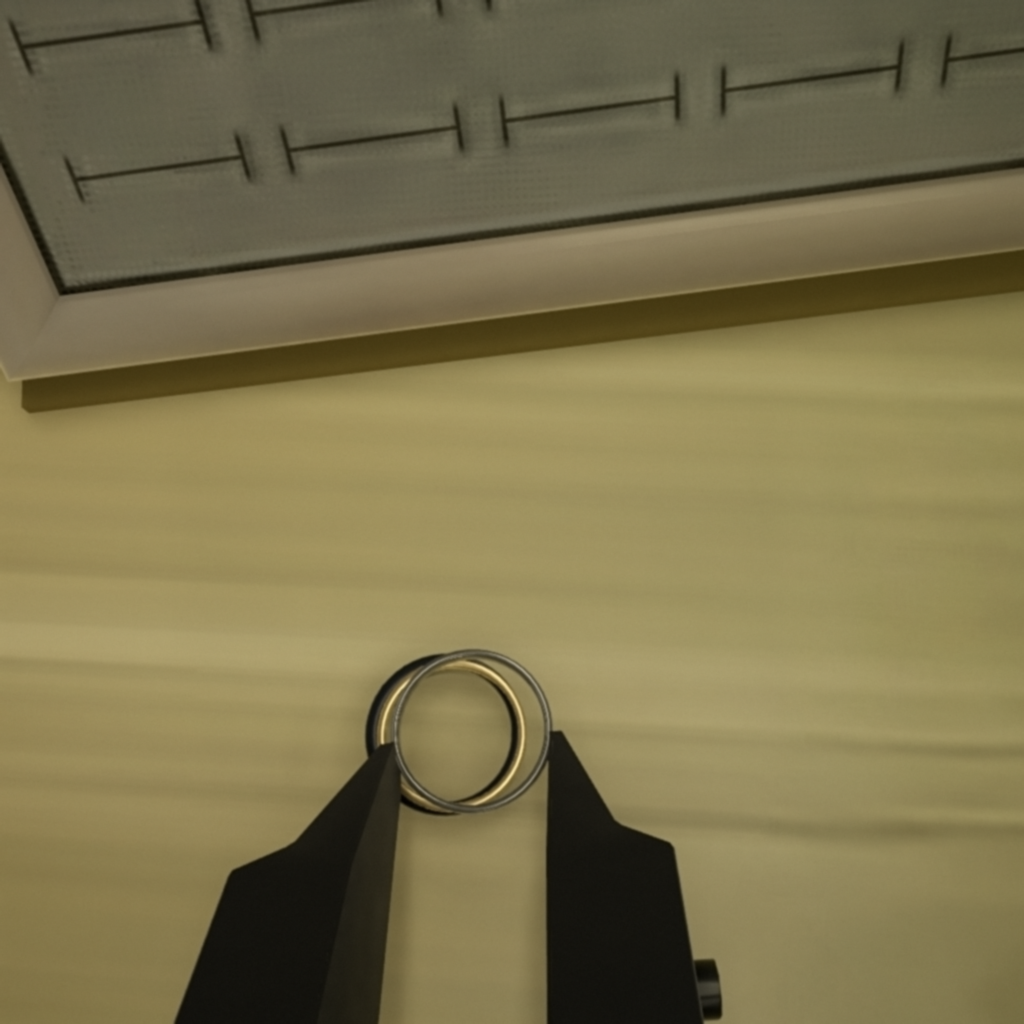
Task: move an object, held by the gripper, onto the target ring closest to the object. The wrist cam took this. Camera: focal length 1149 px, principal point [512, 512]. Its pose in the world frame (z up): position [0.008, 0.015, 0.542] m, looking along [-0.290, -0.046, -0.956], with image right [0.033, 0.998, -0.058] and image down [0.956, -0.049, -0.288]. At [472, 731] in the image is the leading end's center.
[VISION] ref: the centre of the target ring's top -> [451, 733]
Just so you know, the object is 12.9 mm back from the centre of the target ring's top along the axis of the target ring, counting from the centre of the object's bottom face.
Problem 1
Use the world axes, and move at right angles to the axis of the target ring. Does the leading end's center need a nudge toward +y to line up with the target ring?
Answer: No
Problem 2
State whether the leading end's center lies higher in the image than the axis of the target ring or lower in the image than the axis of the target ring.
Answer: Lower
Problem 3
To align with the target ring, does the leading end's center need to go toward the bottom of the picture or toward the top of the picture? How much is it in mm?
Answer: Up, 1 mm
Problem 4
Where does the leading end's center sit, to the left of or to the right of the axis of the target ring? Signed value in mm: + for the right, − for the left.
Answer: 4
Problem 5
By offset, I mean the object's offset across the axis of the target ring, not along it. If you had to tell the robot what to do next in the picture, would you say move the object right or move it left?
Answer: I'd say move it left.
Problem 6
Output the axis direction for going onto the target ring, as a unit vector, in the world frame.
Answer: [0.00, 0.00, -1.00]
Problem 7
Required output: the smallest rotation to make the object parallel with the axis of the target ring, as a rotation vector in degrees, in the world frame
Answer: [-1, 1, 0]
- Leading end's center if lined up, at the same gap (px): [440, 723]
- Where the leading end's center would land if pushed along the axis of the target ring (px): [481, 741]
